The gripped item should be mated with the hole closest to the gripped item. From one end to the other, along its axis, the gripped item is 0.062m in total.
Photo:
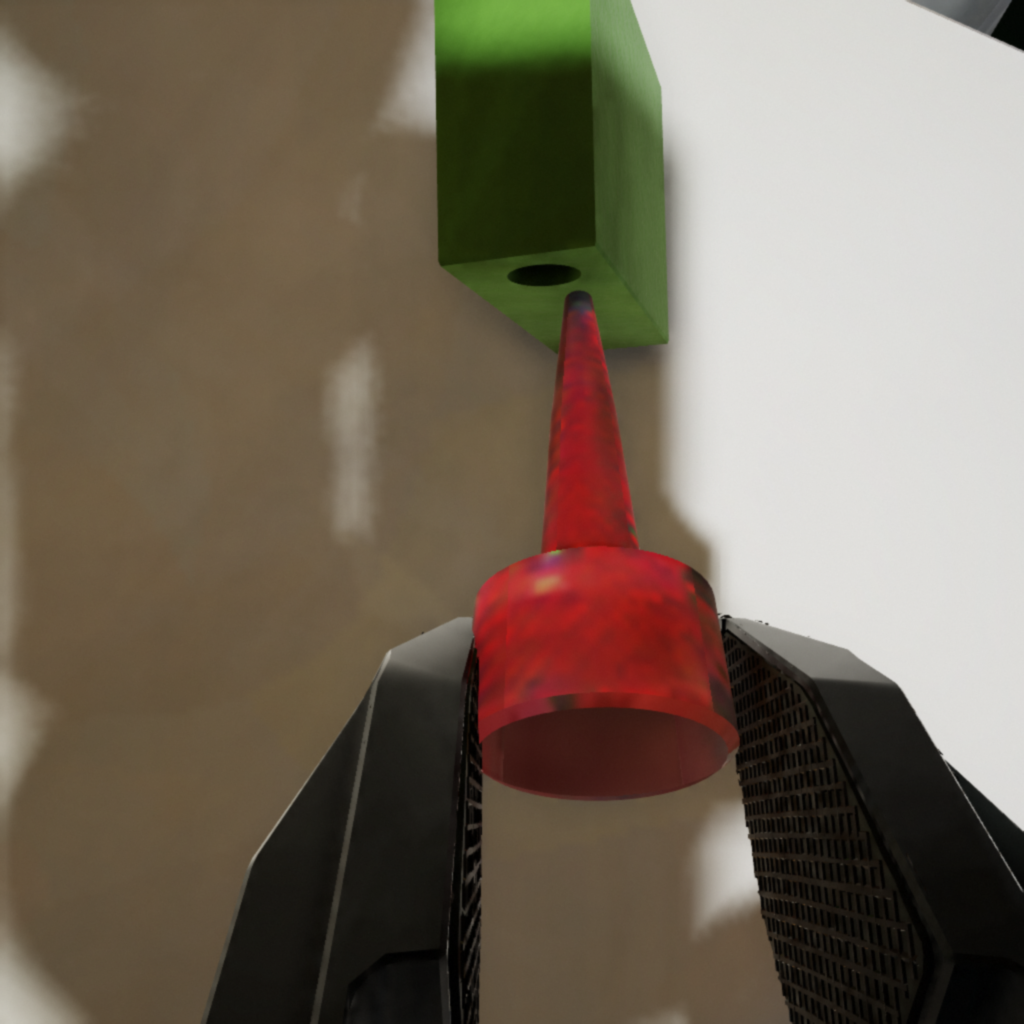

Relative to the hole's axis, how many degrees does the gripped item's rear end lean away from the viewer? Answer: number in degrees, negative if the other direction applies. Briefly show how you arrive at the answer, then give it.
If it were straight, the gripped item would be seen about 74° from end-on
It's seen about 44° from end-on
Its rear end leans 74 - 44 = 30° toward the viewer, so its leading end points away from the viewer
=> -30

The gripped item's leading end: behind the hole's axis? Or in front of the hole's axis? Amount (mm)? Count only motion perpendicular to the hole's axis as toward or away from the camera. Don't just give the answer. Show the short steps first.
Leading end at (578, 300), hole at (544, 275)
Gap along the axis ≈ 2.8 mm
Pushed straight in, it lands at (577, 278)
Its miss has a component of 4.3 px away from the viewer
Scale that way ≈ 2.35 px/mm
Offset = 4.3 / 2.35 = 1.8 mm
=> 1.8 mm behind

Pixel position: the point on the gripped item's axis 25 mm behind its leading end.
(586, 453)

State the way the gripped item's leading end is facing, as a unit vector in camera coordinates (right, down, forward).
[0.00, -0.84, 0.54]

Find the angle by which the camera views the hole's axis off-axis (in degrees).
73

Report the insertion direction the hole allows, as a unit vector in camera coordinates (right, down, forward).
[-0.02, -1.00, 0.06]

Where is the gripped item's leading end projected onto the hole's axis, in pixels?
(544, 297)

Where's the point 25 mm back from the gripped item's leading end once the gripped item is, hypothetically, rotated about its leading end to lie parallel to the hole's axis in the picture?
(582, 490)
